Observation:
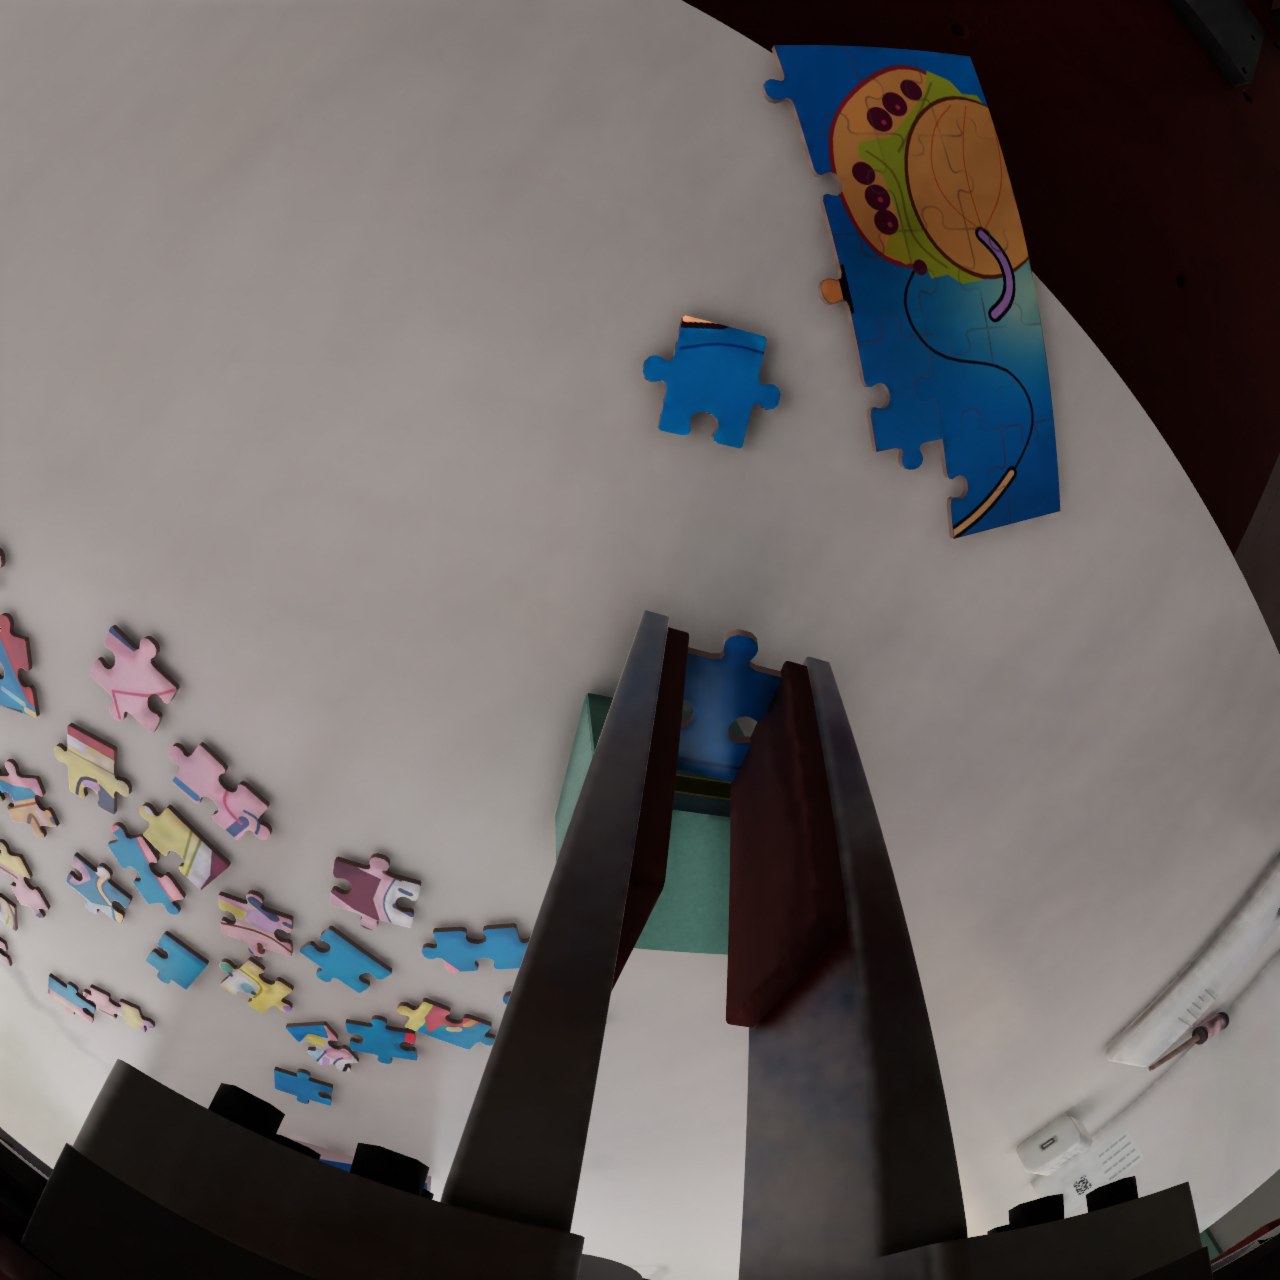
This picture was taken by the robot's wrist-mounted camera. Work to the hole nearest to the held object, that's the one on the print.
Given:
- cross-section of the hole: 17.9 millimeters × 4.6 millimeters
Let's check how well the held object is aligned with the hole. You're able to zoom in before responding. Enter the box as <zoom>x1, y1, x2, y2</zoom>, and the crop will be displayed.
<zoom>520, 530, 850, 860</zoom>
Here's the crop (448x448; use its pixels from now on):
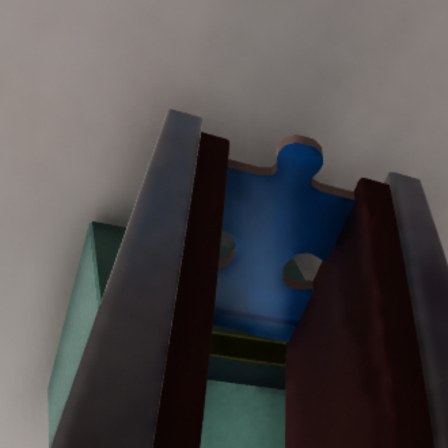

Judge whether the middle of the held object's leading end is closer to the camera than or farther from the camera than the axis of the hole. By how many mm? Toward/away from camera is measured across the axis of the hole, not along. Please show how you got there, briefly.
Leading end at [231, 325], hole at [224, 345]
Gap along the axis ≈ 3.8 mm
Pushed straight in, it lands at [221, 352]
Its miss has a component of 8.2 px closer to the camera
Scale that way ≈ 4.3 px/mm
Offset = 8.2 / 4.3 = 1.9 mm
Answer: 1.9 mm closer

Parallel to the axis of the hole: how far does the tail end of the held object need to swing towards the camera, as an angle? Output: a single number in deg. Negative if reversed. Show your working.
If it were straight, the held object would be seen about 62° from end-on
It's seen about 49° from end-on
Its tail end leans 62 - 49 = 13° closer to the camera, so its leading end points farther from the camera
Answer: -13

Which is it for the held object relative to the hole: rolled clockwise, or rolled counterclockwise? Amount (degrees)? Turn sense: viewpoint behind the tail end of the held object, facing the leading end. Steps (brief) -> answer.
Across its leading end, its midline runs from [166, 309] to [294, 339]
Matched to the hole, that would run from [166, 316] to [293, 332]
So it's rolled about 9° clockwise
Answer: 9° clockwise
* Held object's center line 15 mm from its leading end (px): [274, 220]
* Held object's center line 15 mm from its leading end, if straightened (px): [272, 203]
